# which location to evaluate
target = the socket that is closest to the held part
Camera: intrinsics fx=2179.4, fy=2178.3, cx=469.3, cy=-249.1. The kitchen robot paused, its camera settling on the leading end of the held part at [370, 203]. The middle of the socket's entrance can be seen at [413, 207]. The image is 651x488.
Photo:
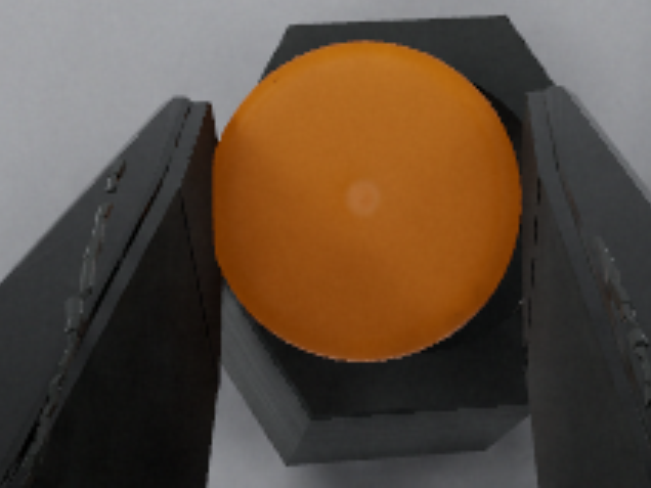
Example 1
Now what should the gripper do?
Tilt the held part's tail end 7.9 degrees to the right and 10.4 degrees toward the top of the picture, pivoting on its lower end. Move the held part 4.7 mm to the right and 3.1 mm toward the top of the picture. Then slide it straight in.
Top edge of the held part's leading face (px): [372, 53]
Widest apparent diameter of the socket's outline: 287 px
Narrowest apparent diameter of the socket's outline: 280 px
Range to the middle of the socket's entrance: 17.2 cm
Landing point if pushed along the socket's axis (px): [352, 245]
